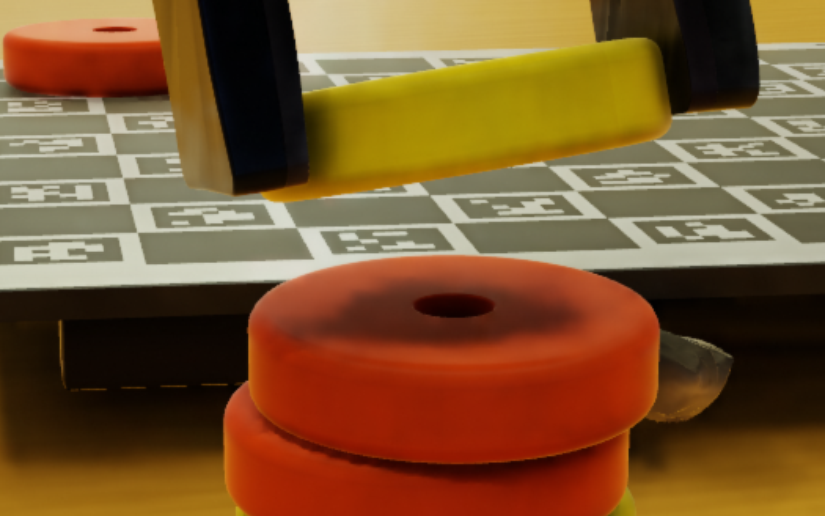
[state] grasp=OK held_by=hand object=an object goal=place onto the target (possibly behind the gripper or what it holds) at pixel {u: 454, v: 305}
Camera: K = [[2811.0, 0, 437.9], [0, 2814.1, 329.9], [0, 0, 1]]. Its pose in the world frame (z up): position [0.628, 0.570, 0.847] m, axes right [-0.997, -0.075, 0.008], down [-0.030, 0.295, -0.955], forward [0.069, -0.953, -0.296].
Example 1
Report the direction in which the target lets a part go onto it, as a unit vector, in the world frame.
[0.00, 0.00, -1.00]
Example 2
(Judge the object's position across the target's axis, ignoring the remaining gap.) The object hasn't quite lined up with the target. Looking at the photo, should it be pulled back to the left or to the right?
It should be pulled back to the left.
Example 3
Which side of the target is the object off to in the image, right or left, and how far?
Right, 1 mm
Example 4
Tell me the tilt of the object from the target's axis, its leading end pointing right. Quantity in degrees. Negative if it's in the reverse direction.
10
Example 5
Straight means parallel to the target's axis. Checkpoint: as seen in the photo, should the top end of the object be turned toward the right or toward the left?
right
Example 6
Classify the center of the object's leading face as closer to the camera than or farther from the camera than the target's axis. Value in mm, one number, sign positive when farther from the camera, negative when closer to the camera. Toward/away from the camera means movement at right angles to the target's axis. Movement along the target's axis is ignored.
-1
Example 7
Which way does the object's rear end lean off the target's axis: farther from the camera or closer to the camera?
farther
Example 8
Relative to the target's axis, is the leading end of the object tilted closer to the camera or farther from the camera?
closer
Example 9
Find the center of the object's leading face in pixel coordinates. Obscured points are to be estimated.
(467, 170)
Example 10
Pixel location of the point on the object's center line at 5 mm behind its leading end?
(458, 115)
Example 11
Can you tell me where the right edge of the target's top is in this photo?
(658, 307)
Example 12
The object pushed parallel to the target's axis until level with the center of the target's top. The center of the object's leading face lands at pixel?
(466, 308)
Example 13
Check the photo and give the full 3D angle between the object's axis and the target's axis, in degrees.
16 degrees
